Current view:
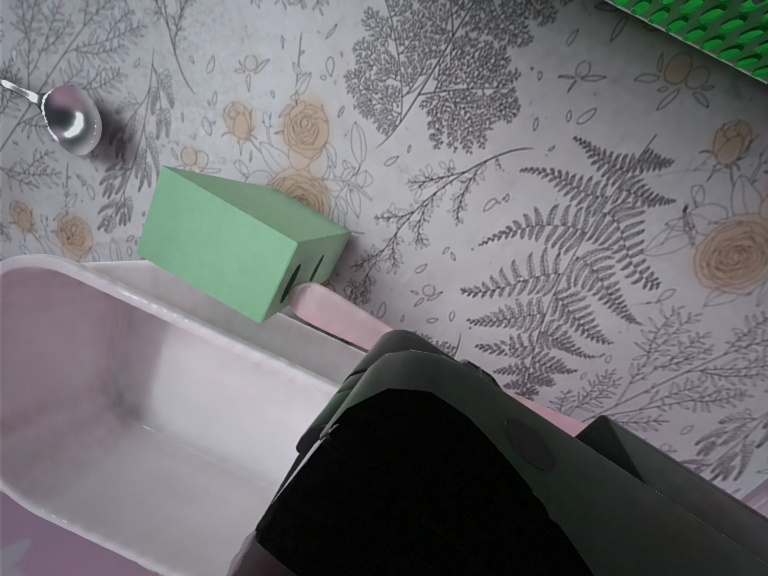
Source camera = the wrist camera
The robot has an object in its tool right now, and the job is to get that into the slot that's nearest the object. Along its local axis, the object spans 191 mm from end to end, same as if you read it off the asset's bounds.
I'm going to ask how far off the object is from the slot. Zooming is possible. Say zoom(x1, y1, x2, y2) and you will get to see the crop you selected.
zoom(250, 220, 380, 350)
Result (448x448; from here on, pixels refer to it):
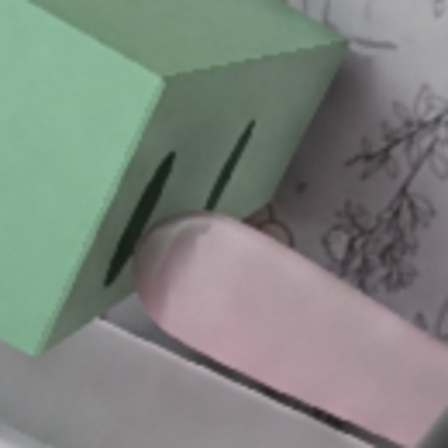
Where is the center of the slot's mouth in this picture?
(138, 220)
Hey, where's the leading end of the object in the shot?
(136, 243)
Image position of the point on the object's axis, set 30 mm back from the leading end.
(375, 367)
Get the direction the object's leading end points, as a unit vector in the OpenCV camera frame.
[-0.88, -0.47, -0.07]
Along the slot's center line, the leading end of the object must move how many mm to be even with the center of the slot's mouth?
1 mm
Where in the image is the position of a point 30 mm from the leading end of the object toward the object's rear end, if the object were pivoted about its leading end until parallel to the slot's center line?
(370, 376)
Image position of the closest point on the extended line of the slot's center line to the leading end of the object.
(147, 225)
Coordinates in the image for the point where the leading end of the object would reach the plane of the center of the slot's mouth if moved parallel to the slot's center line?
(127, 238)
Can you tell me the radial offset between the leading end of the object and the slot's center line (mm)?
2 mm
